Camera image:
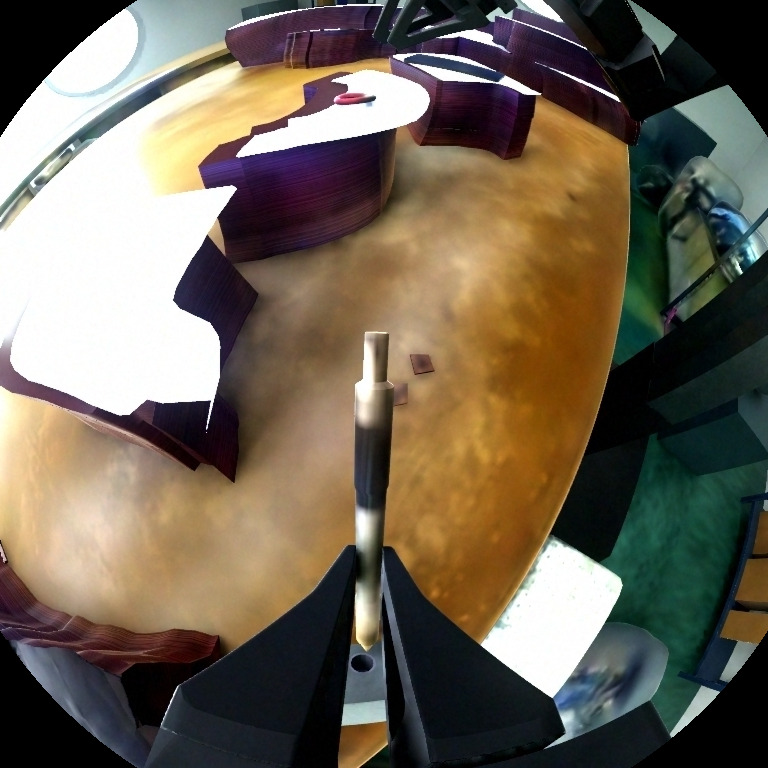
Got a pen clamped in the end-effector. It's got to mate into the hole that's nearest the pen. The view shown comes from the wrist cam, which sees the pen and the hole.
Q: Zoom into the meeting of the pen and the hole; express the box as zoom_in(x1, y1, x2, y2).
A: zoom_in(310, 590, 410, 690)
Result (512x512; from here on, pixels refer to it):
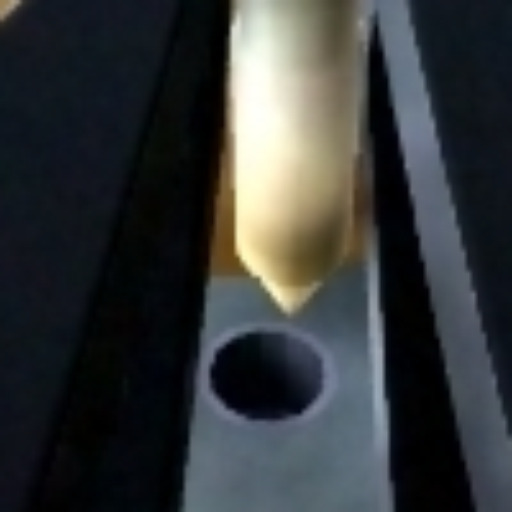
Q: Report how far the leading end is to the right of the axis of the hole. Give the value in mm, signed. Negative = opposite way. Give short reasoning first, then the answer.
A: Leading end at [291, 309], hole at [267, 375]
Gap along the axis ≈ 2.5 mm
Pushed straight in, it lands at [291, 321]
Its miss has a component of 25.1 px to the right
Scale that way ≈ 11.19 px/mm
Offset = 25.1 / 11.19 = 2.2 mm
=> 2.2
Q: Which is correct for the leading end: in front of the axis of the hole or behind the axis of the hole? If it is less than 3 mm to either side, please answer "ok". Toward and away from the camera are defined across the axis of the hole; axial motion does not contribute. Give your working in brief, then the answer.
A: Leading end at [291, 309], hole at [267, 375]
Gap along the axis ≈ 2.5 mm
Pushed straight in, it lands at [291, 321]
Its miss has a component of 53.3 px away from the viewer
Scale that way ≈ 8.75 px/mm
Offset = 53.3 / 8.75 = 6.1 mm
=> behind
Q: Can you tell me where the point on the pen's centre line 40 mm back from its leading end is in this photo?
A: [296, 71]
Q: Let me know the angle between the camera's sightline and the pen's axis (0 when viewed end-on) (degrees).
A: 28°
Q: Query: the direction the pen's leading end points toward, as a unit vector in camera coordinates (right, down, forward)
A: [-0.04, 0.97, 0.22]
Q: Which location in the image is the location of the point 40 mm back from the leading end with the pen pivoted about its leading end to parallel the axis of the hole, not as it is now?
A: [289, 70]
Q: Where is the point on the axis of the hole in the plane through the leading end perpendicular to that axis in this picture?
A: [266, 363]
